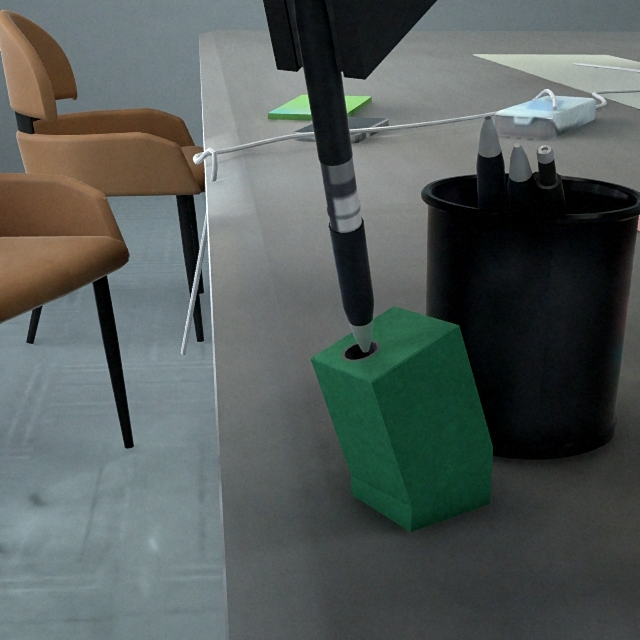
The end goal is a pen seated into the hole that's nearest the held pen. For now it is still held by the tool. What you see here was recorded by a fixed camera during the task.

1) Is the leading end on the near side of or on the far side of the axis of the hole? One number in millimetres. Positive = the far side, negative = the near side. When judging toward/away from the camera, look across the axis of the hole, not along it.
-4.6
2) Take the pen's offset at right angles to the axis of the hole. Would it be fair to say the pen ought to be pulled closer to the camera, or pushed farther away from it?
pushed
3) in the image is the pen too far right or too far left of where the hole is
too far right
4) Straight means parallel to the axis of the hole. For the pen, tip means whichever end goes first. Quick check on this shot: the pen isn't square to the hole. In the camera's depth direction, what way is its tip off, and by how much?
Away from the camera, 14°
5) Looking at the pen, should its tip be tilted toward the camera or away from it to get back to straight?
toward
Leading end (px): [365, 350]
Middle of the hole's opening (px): [360, 350]
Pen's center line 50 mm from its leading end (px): [346, 228]
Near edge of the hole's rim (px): [363, 358]
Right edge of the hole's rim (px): [377, 345]
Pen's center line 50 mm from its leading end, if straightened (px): [322, 216]
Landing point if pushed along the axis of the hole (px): [367, 355]
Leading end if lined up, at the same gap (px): [359, 345]
